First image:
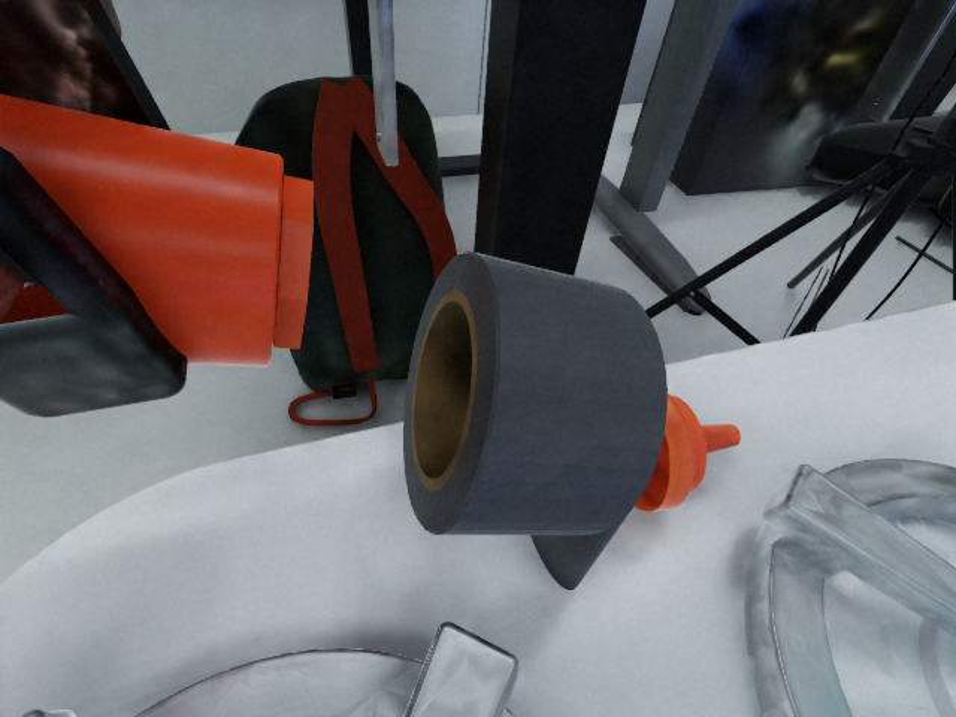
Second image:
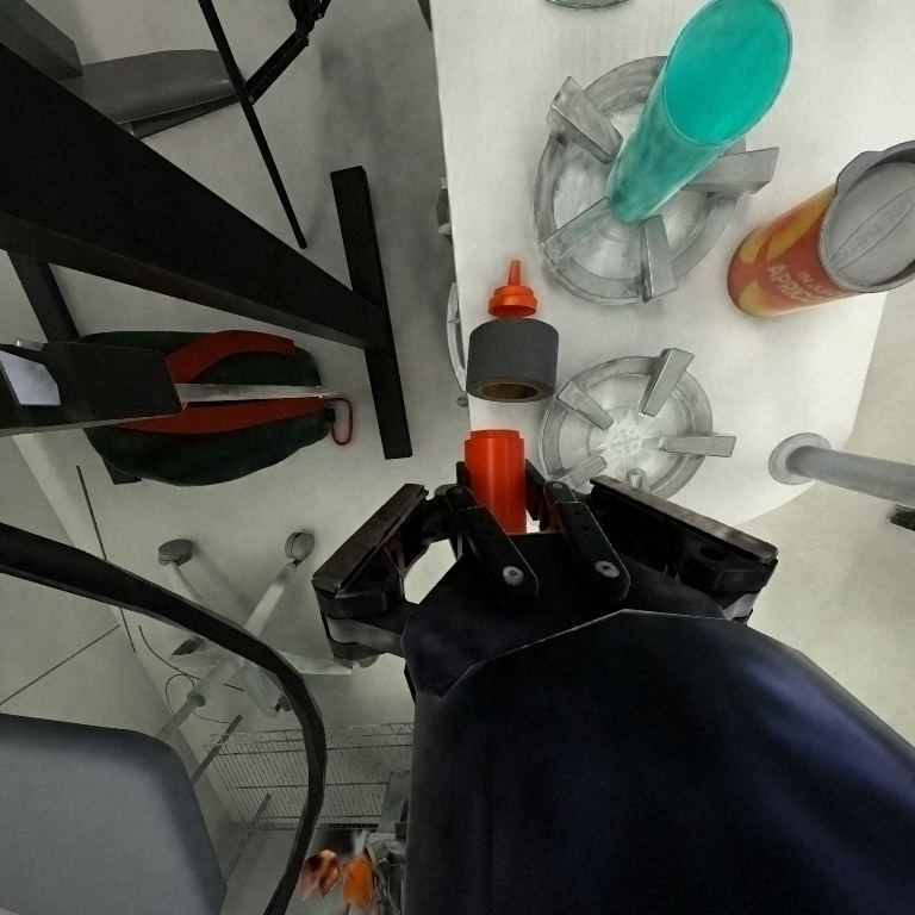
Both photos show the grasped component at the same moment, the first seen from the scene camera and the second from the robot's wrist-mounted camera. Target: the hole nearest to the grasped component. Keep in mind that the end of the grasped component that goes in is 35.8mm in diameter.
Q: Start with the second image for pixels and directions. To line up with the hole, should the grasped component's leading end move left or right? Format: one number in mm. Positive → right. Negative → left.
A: 8
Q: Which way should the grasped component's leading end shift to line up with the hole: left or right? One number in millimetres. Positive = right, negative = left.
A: 8
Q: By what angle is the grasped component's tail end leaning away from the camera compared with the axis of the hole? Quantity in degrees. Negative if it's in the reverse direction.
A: 1
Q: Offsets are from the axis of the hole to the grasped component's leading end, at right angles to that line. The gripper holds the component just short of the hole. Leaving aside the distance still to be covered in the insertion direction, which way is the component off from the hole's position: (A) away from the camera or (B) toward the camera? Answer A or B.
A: B
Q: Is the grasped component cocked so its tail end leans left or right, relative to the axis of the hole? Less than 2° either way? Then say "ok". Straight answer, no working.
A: right
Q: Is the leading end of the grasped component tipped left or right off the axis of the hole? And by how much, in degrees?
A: left, 4°
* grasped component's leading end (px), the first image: x=304, y=268
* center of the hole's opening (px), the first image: x=438, y=388
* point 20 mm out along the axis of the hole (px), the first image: x=341, y=376
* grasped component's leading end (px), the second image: x=493, y=432
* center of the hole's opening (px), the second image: x=509, y=392
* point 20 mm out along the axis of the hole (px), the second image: x=506, y=422
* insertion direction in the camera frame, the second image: [0.08, -1.00, 0.03]
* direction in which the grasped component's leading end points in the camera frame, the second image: [0.00, -1.00, 0.02]
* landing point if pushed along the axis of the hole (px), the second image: x=497, y=383
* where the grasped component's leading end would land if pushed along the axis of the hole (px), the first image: x=460, y=299
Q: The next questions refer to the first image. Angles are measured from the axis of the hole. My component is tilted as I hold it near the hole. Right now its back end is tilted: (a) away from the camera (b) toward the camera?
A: b
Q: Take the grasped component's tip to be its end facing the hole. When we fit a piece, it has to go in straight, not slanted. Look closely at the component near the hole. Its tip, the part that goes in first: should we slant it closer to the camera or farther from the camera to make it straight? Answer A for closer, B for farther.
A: A
